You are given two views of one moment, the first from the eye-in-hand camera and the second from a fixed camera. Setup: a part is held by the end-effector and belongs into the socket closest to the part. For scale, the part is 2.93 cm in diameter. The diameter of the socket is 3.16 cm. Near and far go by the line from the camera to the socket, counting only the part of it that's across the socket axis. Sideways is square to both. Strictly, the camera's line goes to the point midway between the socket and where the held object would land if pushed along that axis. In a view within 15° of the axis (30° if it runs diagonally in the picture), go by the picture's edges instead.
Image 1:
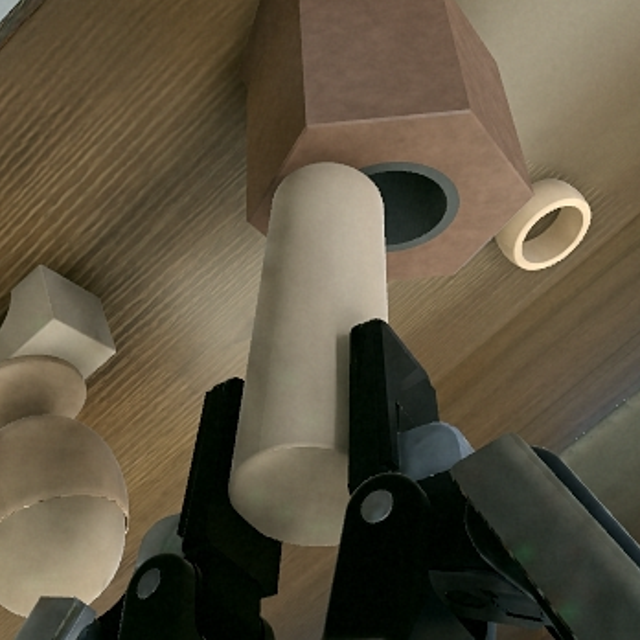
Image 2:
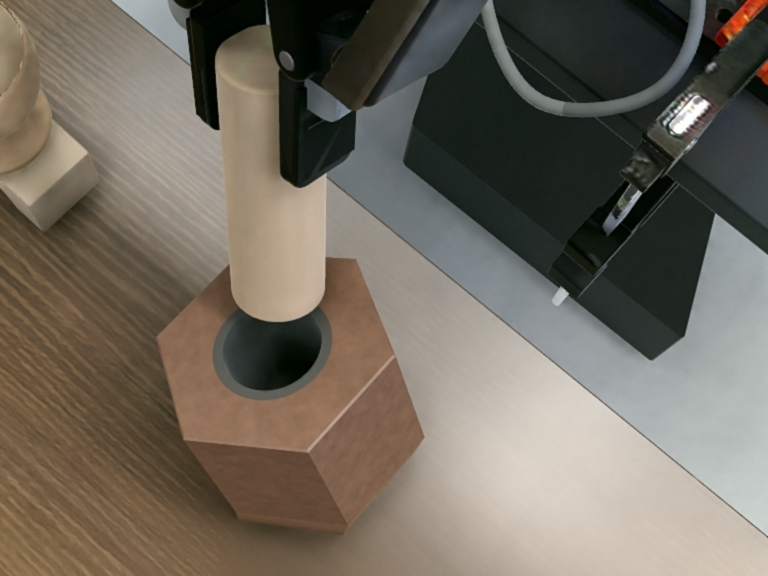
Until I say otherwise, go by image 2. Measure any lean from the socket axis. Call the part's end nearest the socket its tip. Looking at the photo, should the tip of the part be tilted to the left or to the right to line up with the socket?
To the right.
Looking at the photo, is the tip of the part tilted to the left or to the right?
To the left.
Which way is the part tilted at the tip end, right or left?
Left
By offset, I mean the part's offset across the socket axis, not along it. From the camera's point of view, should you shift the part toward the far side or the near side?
The near side
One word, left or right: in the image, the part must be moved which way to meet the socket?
left
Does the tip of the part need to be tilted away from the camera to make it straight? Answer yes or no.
yes
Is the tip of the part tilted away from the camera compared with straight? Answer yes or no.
no
